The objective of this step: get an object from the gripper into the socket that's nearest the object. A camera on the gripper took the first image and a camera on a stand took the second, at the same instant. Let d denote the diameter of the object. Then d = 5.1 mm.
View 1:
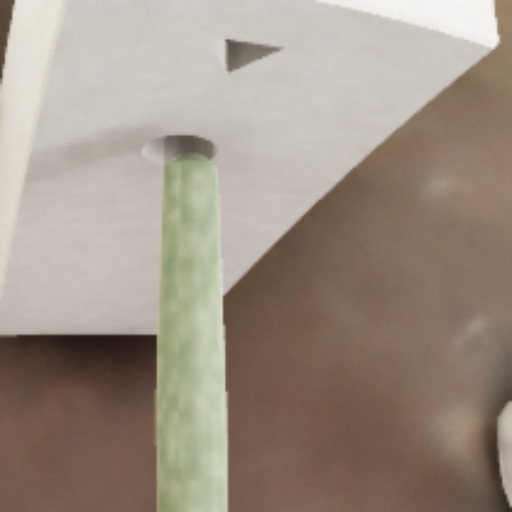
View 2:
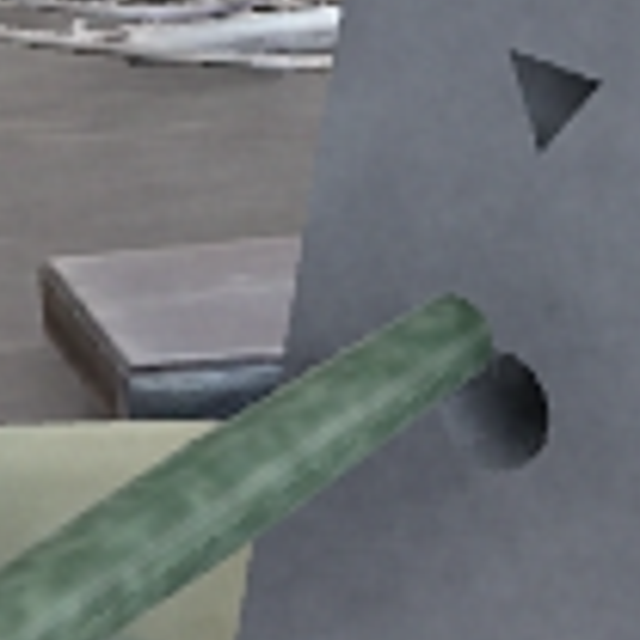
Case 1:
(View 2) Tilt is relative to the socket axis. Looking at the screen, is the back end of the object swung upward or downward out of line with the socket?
downward

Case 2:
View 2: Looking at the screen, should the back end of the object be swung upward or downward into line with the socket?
upward

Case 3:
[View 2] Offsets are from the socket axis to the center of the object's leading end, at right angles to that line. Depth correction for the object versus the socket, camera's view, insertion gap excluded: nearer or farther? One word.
farther

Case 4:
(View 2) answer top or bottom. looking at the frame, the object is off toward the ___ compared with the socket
top

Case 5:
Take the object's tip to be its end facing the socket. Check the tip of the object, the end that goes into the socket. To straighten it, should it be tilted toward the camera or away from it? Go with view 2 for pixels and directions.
Away from it

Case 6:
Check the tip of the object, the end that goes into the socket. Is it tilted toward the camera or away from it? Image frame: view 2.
Toward the camera

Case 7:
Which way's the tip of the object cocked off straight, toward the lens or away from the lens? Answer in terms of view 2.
Toward
